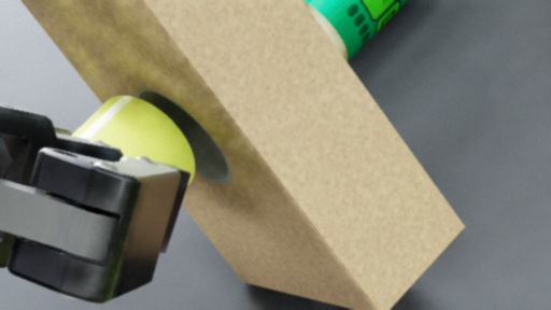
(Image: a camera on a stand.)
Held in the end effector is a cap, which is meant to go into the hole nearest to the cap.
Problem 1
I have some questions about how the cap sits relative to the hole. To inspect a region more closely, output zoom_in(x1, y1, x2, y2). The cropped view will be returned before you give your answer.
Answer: zoom_in(60, 20, 290, 250)
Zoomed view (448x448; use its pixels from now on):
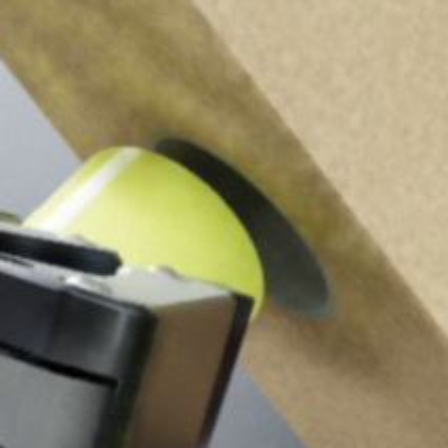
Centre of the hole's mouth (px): (240, 225)
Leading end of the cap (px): (170, 239)
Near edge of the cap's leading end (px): (216, 192)
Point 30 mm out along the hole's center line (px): (88, 377)
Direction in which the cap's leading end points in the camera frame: [0.55, -0.59, 0.59]
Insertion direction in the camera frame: [0.66, -0.67, 0.34]
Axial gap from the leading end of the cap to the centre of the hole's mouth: 8.6 mm
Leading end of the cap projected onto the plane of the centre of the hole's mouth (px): (214, 196)
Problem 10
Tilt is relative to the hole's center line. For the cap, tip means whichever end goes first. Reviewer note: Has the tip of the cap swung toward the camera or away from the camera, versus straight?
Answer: The tip has swung 16° away from the camera.
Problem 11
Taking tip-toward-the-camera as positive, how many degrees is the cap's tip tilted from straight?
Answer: -16 degrees
